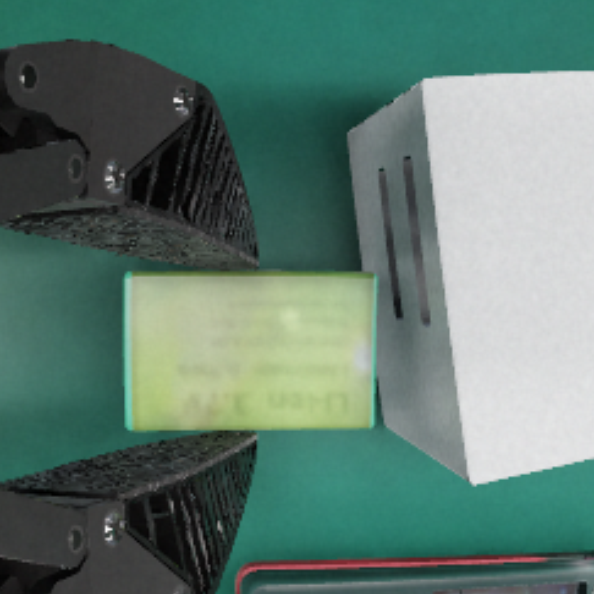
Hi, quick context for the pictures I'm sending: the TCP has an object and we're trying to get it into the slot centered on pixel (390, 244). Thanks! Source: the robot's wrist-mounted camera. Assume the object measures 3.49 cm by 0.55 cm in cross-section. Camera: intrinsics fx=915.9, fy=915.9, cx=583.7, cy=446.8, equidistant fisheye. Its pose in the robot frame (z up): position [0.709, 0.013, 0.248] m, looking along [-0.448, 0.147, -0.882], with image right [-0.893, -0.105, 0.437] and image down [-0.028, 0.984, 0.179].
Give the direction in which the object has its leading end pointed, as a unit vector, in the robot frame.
[-0.99, -0.06, 0.13]
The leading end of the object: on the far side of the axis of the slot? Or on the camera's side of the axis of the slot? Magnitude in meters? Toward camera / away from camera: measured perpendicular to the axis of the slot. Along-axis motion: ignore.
Unclear from this view: somewhere between 0.0200 m to the camera's side and 0.0100 m to the camera's side. A closer look or another angle would help.
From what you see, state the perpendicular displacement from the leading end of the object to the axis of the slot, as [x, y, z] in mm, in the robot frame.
[5.2, -22.2, -14.0]
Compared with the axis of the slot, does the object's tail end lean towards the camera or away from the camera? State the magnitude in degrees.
away, 6.8°
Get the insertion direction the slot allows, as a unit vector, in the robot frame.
[-0.97, -0.23, 0.00]
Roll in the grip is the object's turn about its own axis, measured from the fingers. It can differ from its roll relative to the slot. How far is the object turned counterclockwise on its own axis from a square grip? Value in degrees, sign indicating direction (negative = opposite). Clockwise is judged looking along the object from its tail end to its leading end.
-5.4
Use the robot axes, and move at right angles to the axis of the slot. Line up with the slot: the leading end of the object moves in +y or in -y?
-y
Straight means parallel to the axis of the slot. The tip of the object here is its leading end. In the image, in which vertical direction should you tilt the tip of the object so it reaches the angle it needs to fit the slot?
Up
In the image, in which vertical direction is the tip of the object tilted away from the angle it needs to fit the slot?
Down
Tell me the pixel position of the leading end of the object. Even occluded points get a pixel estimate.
(375, 350)
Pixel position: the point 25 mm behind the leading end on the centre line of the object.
(263, 350)
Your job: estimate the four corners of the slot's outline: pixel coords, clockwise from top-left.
(377, 169), (384, 166), (403, 321), (395, 320)
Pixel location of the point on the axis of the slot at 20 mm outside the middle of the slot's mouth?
(307, 256)
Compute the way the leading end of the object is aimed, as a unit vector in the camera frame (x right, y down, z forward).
[0.95, -0.01, 0.32]
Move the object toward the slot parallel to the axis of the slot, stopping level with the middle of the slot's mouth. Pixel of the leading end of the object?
(417, 343)
